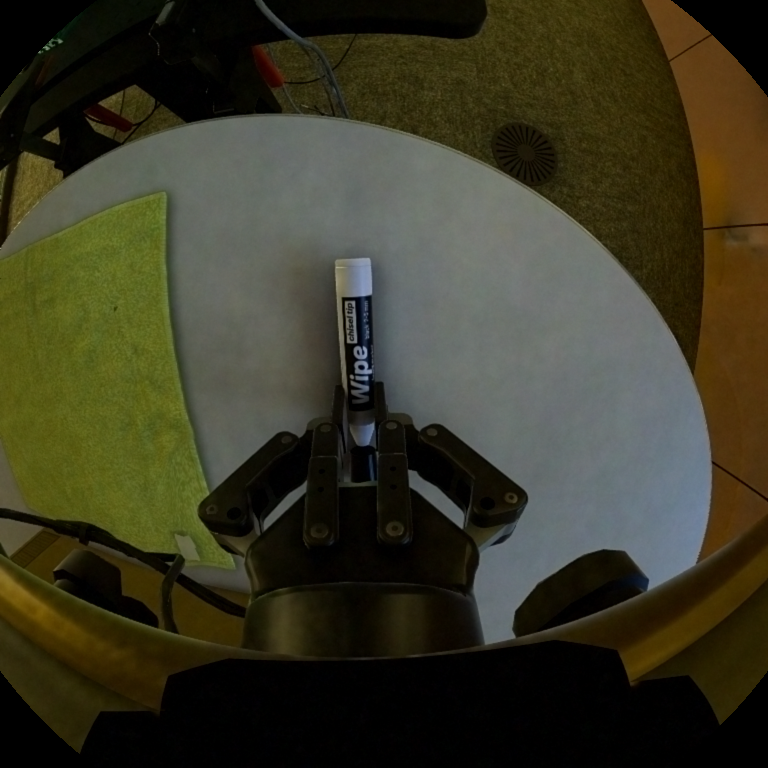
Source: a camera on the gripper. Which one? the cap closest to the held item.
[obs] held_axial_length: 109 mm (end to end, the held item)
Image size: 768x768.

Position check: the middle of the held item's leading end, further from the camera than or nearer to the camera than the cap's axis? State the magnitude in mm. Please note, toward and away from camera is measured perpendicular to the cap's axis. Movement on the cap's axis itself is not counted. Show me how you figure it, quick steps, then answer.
Leading end at x=362, y=442, cap at x=362, y=450
Gap along the axis ≈ 3.7 mm
Pushed straight in, it lands at x=363, y=448
Its miss has a component of 2.2 px further from the camera
Scale that way ≈ 0.71 px/mm
Offset = 2.2 / 0.71 = 3.1 mm
So: 3.1 mm further
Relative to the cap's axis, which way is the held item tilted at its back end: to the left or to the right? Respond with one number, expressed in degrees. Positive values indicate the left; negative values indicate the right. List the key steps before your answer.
Leading end at x=362, y=442
50 mm back along its center line: x=358, y=366
If it were straight, that would be at x=357, y=363
The difference has a component of 0.7 px to the right
At about 1.77 px/mm, that's 0.7 / 1.77 = 0.4 mm
Its back end leans asin(0.4 / 50) = 0° that way
So: 0
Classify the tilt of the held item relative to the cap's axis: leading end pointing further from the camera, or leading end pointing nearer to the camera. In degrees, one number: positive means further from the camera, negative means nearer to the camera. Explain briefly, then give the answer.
If it were straight, the held item would be seen about 65° from end-on
It's seen about 58° from end-on
Its back end leans 65 - 58 = 7° nearer to the camera, so its leading end points further from the camera
So: 7
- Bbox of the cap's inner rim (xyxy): [350, 445, 374, 455]
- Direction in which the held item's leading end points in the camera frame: [0.03, 0.93, 0.37]
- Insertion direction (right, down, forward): [0.05, 0.97, 0.26]
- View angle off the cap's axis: 64 degrees
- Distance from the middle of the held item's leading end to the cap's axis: 3.2 mm
